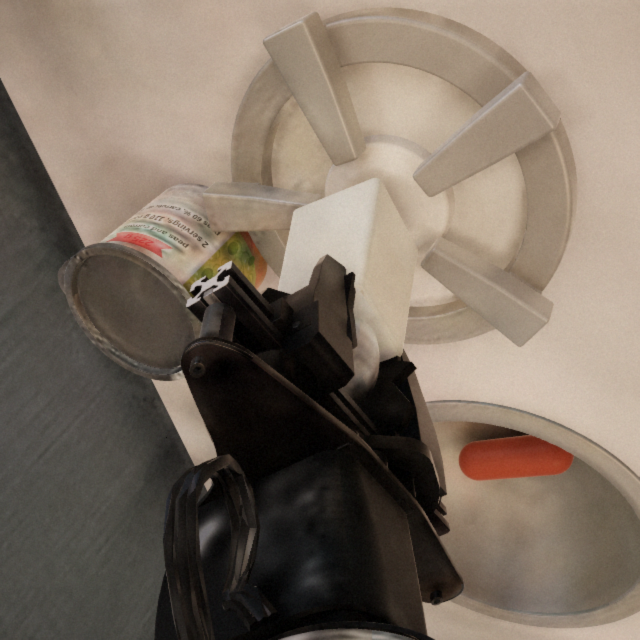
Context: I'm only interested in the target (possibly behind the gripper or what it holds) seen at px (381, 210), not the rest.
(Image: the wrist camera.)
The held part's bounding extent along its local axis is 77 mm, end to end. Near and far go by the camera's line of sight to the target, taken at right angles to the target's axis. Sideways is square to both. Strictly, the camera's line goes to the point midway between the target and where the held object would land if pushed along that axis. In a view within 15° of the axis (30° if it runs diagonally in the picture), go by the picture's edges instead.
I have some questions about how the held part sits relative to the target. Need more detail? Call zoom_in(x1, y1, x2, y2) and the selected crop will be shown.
zoom_in(260, 70, 500, 310)
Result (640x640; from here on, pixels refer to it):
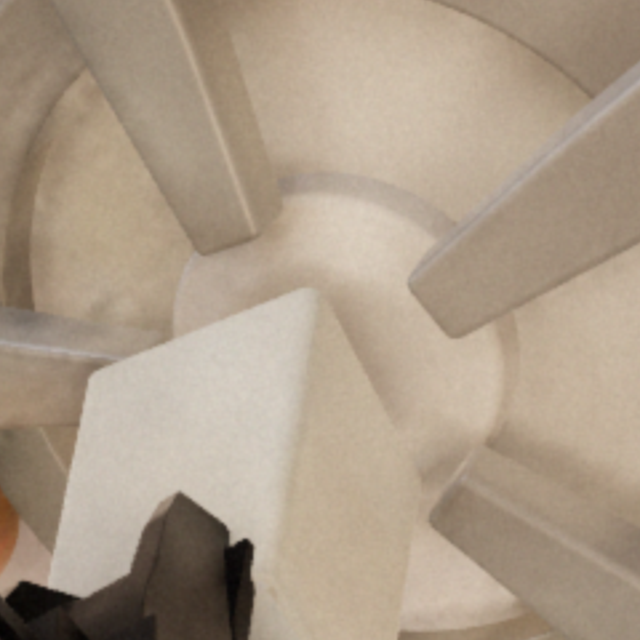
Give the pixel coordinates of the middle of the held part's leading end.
(256, 431)
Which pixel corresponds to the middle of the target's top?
(322, 373)
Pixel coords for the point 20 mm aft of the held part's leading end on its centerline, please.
(240, 523)
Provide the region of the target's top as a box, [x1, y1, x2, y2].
[203, 254, 447, 485]
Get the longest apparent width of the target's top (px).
260 px
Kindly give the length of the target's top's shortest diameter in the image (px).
216 px
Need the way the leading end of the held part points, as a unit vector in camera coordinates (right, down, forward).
[0.14, -0.65, 0.75]
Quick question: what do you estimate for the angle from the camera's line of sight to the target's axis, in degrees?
34°
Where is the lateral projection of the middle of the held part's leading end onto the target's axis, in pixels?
(274, 439)
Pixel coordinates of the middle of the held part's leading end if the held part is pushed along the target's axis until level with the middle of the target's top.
(305, 365)
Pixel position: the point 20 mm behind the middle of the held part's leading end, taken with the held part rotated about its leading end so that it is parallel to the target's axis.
(197, 510)
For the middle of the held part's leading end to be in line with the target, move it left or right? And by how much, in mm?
right, 3 mm
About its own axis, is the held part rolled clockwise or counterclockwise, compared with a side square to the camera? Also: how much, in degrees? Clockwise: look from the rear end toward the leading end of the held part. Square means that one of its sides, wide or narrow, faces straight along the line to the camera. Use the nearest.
counterclockwise, 35°
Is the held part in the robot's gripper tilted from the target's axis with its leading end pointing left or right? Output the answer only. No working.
left
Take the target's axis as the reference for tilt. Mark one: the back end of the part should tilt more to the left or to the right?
left
